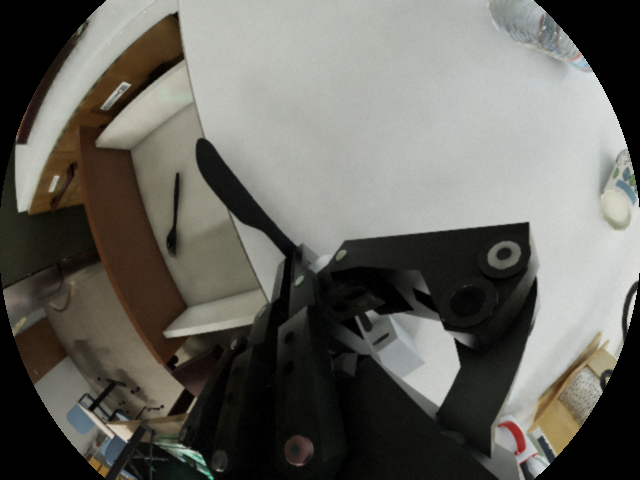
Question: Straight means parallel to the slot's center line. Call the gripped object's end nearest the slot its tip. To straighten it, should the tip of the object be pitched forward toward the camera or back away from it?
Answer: The tip should be pitched forward toward the camera.
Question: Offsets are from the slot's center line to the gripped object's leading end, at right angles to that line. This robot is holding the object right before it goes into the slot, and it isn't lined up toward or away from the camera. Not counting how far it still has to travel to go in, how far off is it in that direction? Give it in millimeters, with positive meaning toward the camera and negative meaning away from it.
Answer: +2.2 mm
